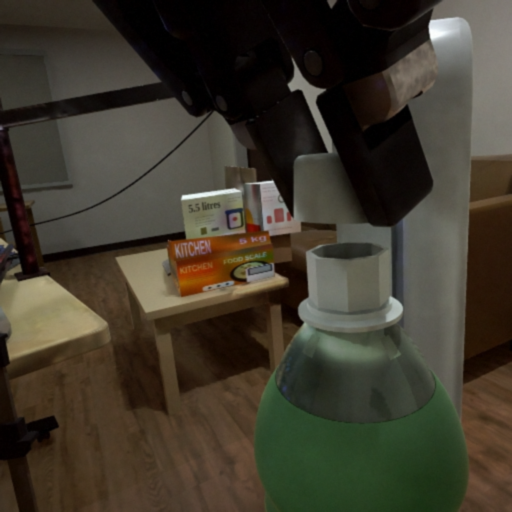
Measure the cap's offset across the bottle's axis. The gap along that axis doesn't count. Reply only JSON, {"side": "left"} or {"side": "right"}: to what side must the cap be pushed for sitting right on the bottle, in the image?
{"side": "right"}

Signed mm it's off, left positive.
0.9 mm

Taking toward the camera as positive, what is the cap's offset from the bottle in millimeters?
-3.7 mm

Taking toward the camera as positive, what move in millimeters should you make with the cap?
3.7 mm

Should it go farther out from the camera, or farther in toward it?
Farther in toward the camera, 3.7 mm.

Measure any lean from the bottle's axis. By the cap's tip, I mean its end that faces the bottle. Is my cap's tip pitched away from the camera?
No.

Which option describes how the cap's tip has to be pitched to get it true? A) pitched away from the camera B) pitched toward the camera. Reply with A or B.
A

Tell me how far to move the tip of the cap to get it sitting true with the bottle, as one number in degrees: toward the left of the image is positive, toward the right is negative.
-3°

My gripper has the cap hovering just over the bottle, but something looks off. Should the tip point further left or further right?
Further right.
